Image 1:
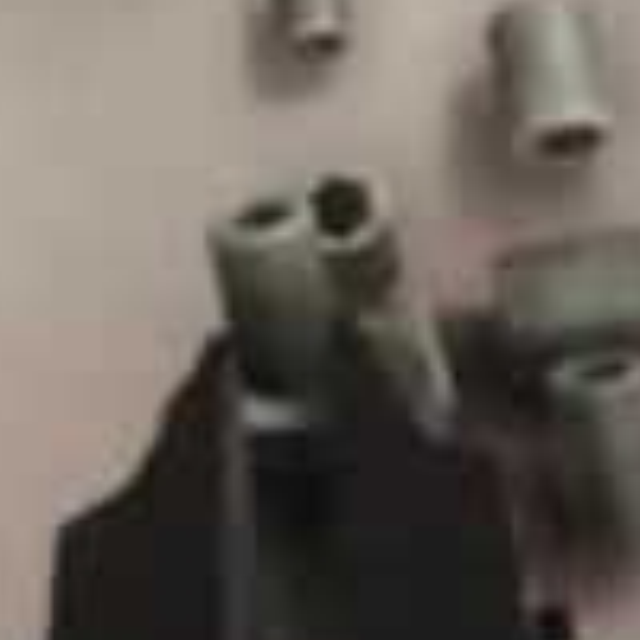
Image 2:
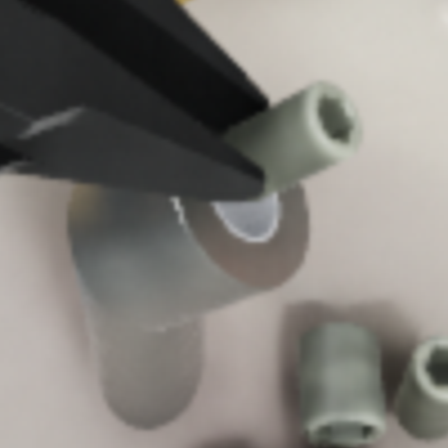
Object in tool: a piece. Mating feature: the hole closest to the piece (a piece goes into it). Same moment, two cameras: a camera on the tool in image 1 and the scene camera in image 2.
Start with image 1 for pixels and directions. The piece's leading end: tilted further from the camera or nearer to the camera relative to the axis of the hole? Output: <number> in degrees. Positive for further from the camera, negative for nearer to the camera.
2
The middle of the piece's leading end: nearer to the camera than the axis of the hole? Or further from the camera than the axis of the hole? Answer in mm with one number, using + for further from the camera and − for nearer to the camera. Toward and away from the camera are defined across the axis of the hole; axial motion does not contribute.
-5.5
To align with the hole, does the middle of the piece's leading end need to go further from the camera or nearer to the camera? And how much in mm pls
Further, 5.5 mm
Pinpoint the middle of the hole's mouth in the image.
[294, 394]
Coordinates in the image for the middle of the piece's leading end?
[291, 377]
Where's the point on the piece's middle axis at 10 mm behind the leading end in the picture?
[271, 279]
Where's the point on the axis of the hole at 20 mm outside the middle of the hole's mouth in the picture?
[252, 199]
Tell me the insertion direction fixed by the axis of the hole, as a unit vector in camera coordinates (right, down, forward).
[0.20, 0.94, 0.27]
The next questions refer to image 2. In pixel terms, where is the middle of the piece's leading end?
[240, 167]
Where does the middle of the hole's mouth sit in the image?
[244, 194]
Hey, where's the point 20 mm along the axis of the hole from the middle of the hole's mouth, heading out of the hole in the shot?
[363, 139]
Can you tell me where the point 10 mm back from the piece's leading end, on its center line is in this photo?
[296, 138]
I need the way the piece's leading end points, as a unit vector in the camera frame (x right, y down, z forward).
[-0.64, 0.29, 0.71]
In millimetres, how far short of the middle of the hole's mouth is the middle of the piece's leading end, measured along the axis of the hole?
4.6 mm
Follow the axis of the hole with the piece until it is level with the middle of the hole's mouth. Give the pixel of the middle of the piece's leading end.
[215, 179]
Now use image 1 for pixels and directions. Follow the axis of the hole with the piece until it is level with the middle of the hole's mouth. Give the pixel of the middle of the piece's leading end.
[301, 422]
